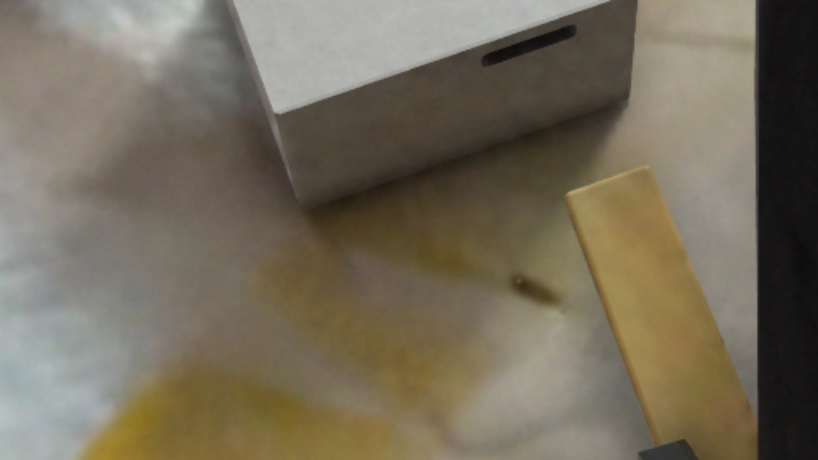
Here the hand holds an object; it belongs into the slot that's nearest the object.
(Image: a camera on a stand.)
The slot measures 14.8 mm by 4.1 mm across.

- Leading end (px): x=605, y=179
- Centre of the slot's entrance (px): x=529, y=45
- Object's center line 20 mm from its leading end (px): x=655, y=305
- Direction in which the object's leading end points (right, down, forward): [-0.30, -0.89, 0.33]
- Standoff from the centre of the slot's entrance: 22.0 mm
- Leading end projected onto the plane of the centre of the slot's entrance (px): x=550, y=53
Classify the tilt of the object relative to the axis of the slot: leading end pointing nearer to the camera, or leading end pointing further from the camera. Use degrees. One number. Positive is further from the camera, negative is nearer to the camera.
-5
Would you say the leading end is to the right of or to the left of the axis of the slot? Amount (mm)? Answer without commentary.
2.4 mm right
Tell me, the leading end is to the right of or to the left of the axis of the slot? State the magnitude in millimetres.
2.4 mm right
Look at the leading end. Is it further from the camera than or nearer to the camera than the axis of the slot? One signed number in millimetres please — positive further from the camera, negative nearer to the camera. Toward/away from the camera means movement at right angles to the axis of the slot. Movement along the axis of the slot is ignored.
5.3
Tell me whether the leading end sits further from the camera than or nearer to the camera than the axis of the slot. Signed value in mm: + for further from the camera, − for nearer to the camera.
5.3
